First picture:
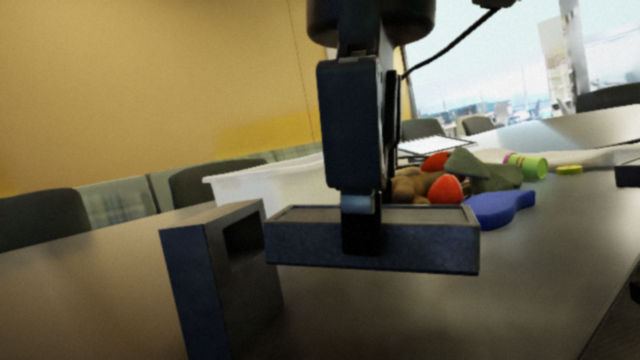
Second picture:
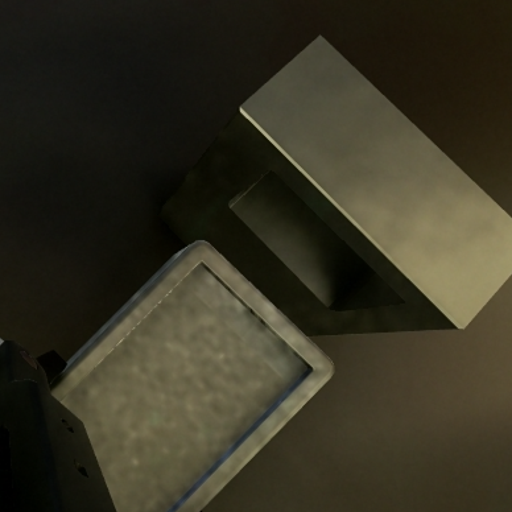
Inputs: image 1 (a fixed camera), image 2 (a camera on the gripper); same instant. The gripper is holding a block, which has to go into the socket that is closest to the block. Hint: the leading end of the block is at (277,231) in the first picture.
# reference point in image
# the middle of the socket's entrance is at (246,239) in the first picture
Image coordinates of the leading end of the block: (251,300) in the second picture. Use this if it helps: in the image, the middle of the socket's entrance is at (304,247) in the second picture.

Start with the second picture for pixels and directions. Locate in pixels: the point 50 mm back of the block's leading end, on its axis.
(131,420)

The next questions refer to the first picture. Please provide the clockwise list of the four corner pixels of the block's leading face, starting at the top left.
(261,220), (288,204), (291,241), (264,264)

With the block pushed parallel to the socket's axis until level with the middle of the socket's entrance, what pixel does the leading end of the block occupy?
(245,235)

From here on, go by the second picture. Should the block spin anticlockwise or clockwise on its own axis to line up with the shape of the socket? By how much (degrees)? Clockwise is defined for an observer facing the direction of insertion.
0 degrees

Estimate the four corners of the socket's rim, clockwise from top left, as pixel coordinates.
(225,204), (270,166), (406,303), (332,312)

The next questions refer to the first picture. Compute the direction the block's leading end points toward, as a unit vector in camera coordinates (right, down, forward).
[-0.96, 0.01, 0.27]

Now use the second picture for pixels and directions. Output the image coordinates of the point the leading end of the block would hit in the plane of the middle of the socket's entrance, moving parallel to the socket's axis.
(308,243)

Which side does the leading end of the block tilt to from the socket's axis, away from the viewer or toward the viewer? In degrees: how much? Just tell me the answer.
toward, 8 degrees

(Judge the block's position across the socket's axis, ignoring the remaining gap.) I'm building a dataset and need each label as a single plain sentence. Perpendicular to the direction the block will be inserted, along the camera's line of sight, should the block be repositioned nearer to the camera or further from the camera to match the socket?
It should be repositioned further from the camera.

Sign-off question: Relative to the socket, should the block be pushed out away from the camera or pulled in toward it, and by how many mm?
Out away from the camera, 2.9 mm

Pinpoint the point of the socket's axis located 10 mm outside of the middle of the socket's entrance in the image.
(283,268)

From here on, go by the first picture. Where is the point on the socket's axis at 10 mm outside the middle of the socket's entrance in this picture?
(258,237)

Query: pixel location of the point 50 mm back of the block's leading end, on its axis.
(349,233)
